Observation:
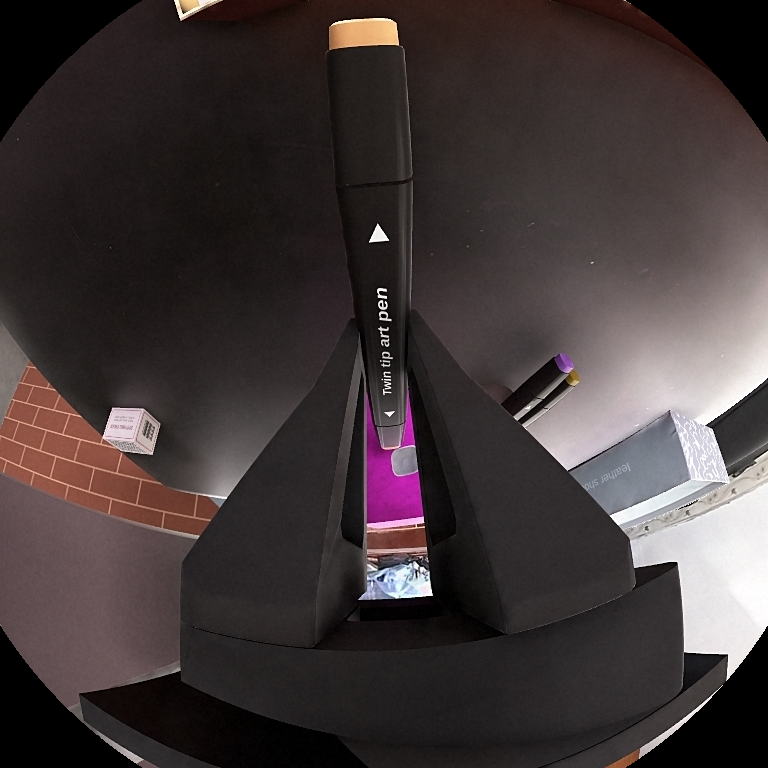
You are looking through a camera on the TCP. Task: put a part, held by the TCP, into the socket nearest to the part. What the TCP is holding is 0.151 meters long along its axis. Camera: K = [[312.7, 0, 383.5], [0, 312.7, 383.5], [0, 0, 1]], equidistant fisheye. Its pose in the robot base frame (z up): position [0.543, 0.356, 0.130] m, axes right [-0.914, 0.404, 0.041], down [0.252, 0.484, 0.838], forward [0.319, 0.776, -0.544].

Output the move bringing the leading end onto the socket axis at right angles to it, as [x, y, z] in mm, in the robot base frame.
[4.5, 0.0, 0.1]
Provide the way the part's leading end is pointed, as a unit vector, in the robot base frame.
[0.36, 0.93, 0.01]
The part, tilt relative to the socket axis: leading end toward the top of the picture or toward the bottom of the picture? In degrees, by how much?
Down, 2 degrees
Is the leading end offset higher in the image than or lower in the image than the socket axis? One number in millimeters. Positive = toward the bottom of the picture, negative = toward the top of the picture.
-0.3
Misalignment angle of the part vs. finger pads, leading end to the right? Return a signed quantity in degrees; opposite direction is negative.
1
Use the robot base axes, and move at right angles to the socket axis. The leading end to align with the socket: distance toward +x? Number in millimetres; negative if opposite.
4.5
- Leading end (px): (390, 439)
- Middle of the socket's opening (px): (405, 460)
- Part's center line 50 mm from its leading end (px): (386, 382)
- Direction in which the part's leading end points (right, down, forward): [0.04, 0.55, 0.83]
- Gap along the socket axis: 33.7 mm
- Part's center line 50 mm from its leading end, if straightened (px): (336, 392)
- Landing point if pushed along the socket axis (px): (412, 459)
